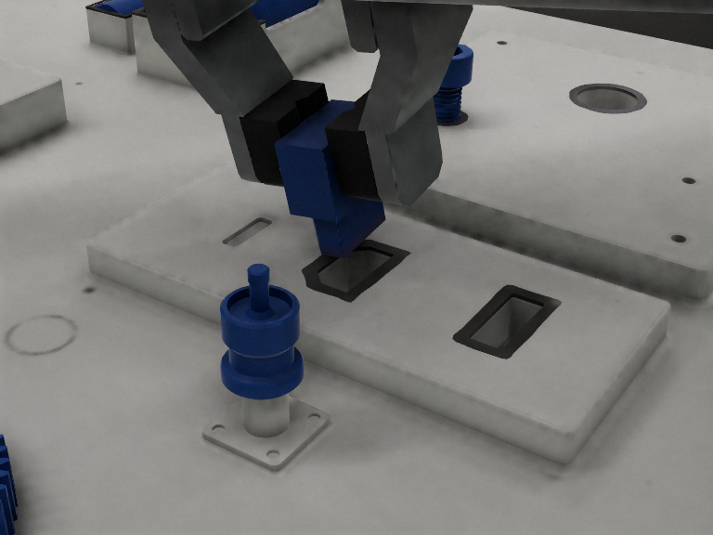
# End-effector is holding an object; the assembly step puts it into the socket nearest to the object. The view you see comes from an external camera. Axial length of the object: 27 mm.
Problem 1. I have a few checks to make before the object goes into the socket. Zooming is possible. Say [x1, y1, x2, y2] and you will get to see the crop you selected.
[230, 80, 490, 340]
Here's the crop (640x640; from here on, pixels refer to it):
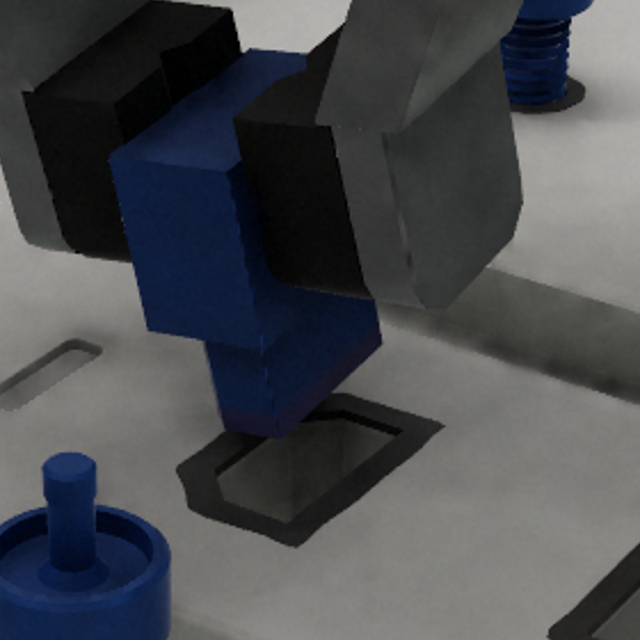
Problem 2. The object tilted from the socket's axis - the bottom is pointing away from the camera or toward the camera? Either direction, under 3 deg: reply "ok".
ok
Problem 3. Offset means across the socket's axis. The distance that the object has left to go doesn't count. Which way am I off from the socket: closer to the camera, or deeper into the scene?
Deeper into the scene.
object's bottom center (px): (295, 384)
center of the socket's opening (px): (299, 458)
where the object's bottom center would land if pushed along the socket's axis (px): (295, 422)
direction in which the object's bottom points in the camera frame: [0.17, 0.84, 0.51]
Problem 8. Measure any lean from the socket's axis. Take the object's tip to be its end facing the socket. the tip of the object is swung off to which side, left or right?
right
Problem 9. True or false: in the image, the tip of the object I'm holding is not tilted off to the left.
True
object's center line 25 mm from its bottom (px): (242, 126)
